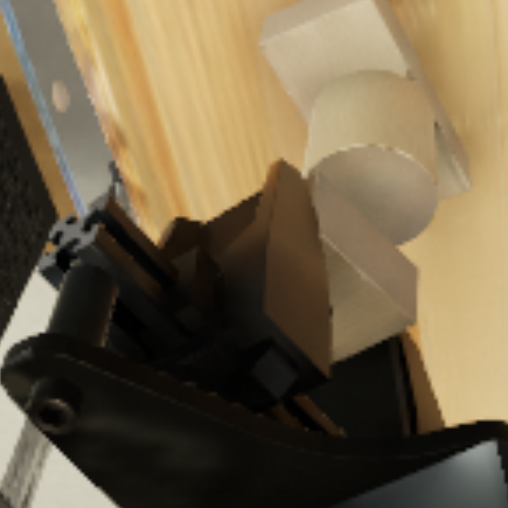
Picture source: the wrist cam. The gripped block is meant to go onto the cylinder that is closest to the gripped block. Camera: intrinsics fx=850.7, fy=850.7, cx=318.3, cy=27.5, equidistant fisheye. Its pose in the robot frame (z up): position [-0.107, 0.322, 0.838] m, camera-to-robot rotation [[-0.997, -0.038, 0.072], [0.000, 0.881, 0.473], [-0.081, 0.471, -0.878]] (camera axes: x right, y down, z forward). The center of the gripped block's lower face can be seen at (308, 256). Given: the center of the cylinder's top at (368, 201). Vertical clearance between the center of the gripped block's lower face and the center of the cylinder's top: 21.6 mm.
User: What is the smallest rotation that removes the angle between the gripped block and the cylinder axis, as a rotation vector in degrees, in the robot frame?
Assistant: [0, -2, 0]
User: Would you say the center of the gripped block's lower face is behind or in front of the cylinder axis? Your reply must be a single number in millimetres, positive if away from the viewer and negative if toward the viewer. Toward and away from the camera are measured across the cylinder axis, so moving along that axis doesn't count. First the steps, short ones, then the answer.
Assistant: Leading end at (308, 256), cylinder at (368, 201)
Gap along the axis ≈ 21.6 mm
Pushed straight on, it lands at (318, 185)
Its miss has a component of 11.1 px toward the viewer
Scale that way ≈ 3.66 px/mm
Offset = 11.1 / 3.66 = 3.0 mm
Answer: -3.0
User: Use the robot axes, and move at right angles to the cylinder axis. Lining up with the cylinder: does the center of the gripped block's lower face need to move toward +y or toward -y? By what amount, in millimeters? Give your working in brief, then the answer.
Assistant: Move to the right ≈ 10.9 mm, along [-1.00, 0.05, 0.00]
Move away from the viewer ≈ 3.0 mm, along [0.05, 1.00, 0.00]
y: 10.9 × 0.05 + 3.0 × 1.0 = 3.5 mm
Answer: +y, 3.5 mm
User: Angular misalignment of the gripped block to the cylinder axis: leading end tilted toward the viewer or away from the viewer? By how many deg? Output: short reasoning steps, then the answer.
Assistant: If it were straight, the gripped block would be seen about 44° from end-on
It's seen about 44° from end-on
Its tail end leans 44 - 44 = 0°
Answer: 0°
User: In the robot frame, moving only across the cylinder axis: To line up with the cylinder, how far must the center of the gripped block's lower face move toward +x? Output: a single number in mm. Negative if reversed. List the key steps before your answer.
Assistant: Move to the right ≈ 10.9 mm, along [-1.00, 0.05, 0.00]
Move away from the viewer ≈ 3.0 mm, along [0.05, 1.00, 0.00]
x: 10.9 × -1.0 + 3.0 × 0.05 = -10.8 mm
Answer: -10.8
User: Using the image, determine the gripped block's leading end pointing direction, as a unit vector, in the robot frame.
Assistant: [-0.03, 0.01, -1.00]
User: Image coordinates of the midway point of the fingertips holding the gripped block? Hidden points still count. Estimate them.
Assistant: (297, 279)
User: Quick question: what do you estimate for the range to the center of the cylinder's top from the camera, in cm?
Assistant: 18.1 cm
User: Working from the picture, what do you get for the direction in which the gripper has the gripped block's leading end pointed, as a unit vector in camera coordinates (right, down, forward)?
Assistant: [0.11, -0.47, 0.88]
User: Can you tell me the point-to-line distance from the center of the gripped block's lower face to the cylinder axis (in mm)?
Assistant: 11.3 mm
